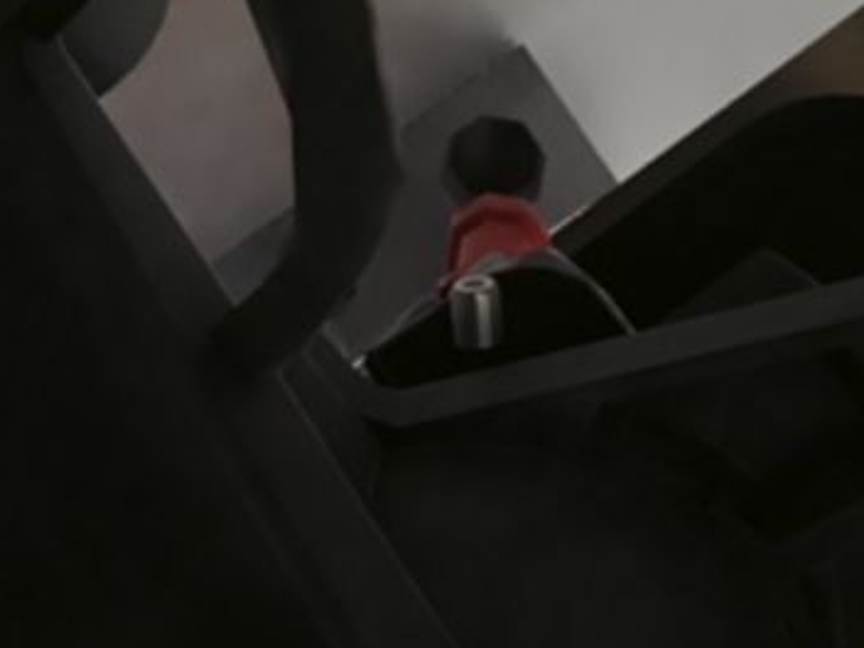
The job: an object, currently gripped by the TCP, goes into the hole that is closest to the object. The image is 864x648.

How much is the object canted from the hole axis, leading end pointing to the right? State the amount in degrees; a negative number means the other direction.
1
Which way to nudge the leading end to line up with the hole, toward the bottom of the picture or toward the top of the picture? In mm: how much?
12 mm up
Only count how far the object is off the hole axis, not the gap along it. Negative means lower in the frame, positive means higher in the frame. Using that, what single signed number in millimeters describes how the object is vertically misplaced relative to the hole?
-12 mm
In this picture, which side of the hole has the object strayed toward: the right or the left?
It has strayed toward the right.
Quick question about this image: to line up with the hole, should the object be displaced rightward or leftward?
It should be displaced leftward.
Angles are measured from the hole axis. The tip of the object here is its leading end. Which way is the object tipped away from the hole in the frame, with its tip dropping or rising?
rising
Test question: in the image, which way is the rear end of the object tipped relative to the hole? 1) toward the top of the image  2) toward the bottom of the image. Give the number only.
2
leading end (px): [498, 240]
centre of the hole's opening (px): [492, 168]
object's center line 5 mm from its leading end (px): [497, 249]
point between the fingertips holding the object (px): [488, 324]
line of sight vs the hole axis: 5°
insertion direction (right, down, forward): [0.07, -0.15, 0.99]
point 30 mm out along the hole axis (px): [490, 183]
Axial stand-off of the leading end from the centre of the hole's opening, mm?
Can't tell exactly from nearly end-on: roughly 0 to 25 mm. A look from the side would settle it.
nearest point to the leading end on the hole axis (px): [491, 178]
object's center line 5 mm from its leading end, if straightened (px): [497, 244]
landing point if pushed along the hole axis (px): [498, 226]
